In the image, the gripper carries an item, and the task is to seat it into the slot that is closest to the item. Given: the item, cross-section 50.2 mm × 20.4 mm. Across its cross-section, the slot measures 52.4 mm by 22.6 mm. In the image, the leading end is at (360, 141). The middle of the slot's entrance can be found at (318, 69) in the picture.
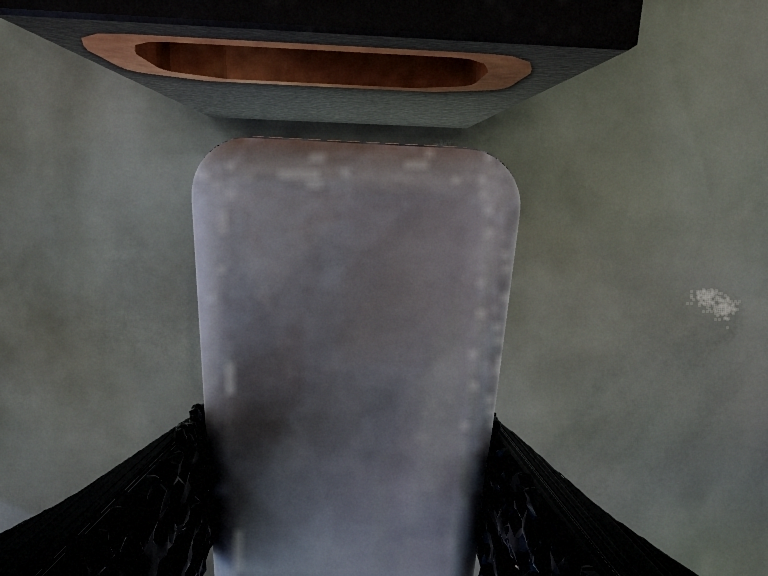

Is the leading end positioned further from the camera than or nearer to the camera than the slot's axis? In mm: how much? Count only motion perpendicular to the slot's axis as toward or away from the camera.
4.7 mm nearer

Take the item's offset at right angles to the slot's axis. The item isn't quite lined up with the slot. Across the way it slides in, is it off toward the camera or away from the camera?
toward

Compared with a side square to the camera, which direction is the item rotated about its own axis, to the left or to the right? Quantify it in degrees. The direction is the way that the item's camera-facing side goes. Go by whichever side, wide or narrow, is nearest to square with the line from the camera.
1° left

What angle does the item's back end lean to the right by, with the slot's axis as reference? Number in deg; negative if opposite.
-1

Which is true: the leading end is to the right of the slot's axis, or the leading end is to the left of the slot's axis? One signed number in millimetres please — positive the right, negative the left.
+6.7

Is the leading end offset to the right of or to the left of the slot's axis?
right

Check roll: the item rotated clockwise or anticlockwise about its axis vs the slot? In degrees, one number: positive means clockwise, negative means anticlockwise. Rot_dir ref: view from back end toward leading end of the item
-2

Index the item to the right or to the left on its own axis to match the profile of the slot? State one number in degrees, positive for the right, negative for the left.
+2

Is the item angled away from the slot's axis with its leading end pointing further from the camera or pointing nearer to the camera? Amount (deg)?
5° nearer

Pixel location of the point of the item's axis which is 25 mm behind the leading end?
(355, 296)

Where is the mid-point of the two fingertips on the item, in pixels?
(351, 435)

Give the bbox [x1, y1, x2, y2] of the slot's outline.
[135, 42, 486, 87]

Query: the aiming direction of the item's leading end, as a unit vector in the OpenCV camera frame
[0.05, -0.96, -0.28]

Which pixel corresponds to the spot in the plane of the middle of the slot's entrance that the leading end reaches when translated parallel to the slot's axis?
(362, 64)
